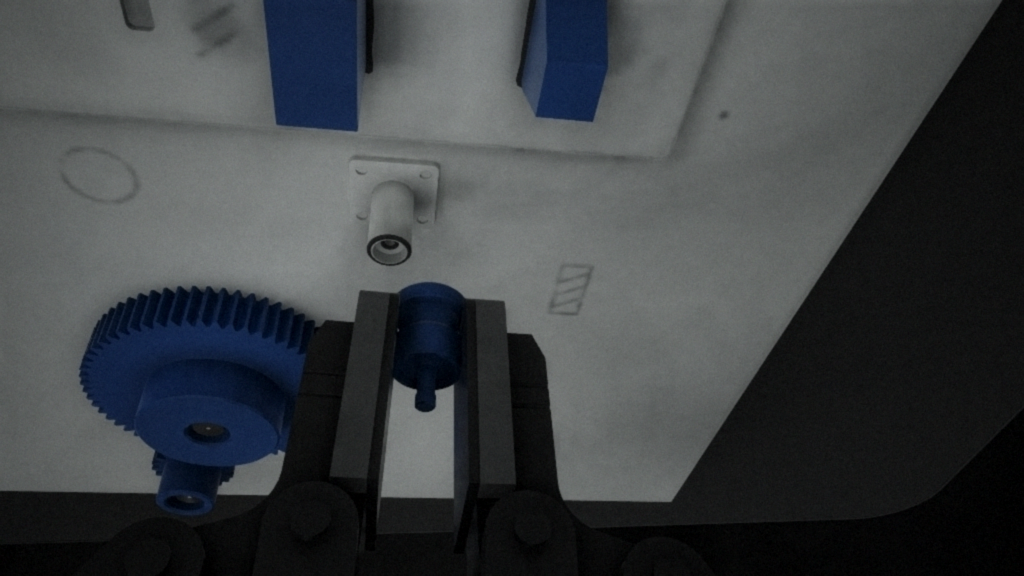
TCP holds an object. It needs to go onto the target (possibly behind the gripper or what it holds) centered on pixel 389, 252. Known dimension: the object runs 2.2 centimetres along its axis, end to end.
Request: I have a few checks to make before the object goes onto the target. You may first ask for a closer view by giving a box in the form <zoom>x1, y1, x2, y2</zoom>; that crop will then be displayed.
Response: <zoom>310, 210, 550, 450</zoom>
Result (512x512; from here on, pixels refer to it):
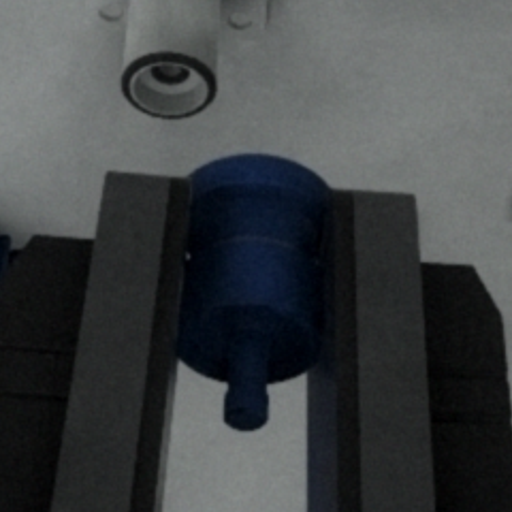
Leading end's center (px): (256, 201)
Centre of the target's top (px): (168, 89)
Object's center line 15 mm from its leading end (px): (248, 349)
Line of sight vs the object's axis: 52°
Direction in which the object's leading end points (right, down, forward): [-0.03, -0.77, 0.63]
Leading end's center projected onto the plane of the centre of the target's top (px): (258, 104)
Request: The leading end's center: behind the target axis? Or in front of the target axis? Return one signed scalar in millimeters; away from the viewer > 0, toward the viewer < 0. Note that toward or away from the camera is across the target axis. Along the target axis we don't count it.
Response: 1
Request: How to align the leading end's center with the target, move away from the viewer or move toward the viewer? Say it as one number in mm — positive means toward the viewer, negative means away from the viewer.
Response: 1
